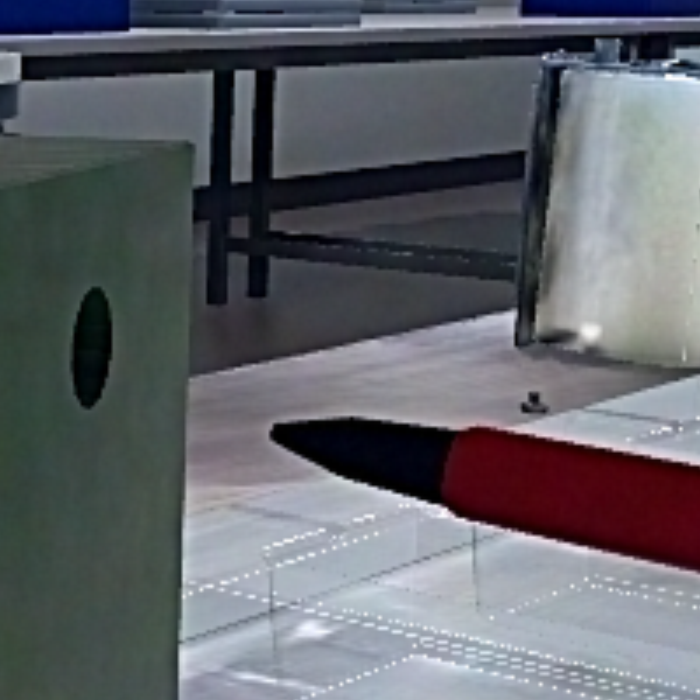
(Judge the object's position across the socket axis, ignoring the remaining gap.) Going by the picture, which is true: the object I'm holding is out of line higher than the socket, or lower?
lower
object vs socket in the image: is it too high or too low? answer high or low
low
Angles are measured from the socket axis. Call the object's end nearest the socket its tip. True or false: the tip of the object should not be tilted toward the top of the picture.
True
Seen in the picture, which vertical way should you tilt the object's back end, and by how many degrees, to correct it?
Up, 6°
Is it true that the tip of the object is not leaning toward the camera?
Yes
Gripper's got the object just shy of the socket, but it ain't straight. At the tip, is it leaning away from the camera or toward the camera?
Away
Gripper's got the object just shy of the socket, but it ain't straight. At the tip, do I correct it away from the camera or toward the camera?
Toward
